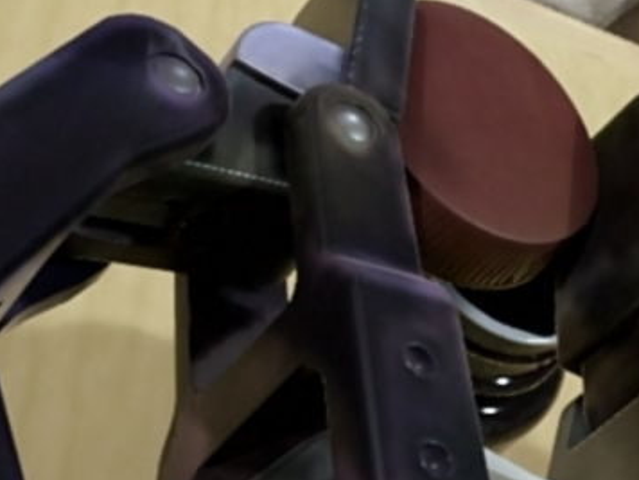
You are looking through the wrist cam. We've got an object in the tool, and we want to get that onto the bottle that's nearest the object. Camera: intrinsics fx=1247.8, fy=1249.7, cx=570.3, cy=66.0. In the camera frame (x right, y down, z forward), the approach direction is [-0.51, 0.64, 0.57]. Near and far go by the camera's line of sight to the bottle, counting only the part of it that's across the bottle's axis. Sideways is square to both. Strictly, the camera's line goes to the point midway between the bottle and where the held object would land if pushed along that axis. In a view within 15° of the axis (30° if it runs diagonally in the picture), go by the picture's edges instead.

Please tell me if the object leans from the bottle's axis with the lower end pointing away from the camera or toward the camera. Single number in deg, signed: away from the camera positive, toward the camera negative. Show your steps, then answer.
If it were straight, the object would be seen about 48° from end-on
It's seen about 52° from end-on
Its back end leans 52 - 48 = 4° away from the camera, so its lower end points toward the camera
Answer: -4
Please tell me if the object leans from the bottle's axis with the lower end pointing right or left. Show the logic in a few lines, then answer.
Lower end at (441, 158)
10 mm back along its center line: (483, 117)
If it were straight, that would be at (474, 113)
The difference has a component of 9.3 px right
At about 7.4 px/mm, that's 9.3 / 7.4 = 1.3 mm
Its back end leans asin(1.3 / 10) = 7° that way, so its lower end points left
Answer: left
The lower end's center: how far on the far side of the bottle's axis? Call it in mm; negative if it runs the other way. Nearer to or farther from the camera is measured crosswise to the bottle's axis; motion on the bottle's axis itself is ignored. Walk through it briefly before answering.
Lower end at (441, 158), bottle at (512, 249)
Gap along the axis ≈ 25.6 mm
Pushed straight on, it lands at (364, 259)
Its miss has a component of 101.7 px toward the camera
Scale that way ≈ 4.56 px/mm
Offset = 101.7 / 4.56 = 22.3 mm
Answer: -22.3
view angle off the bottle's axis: 47°
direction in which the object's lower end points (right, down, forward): [-0.63, 0.58, 0.51]
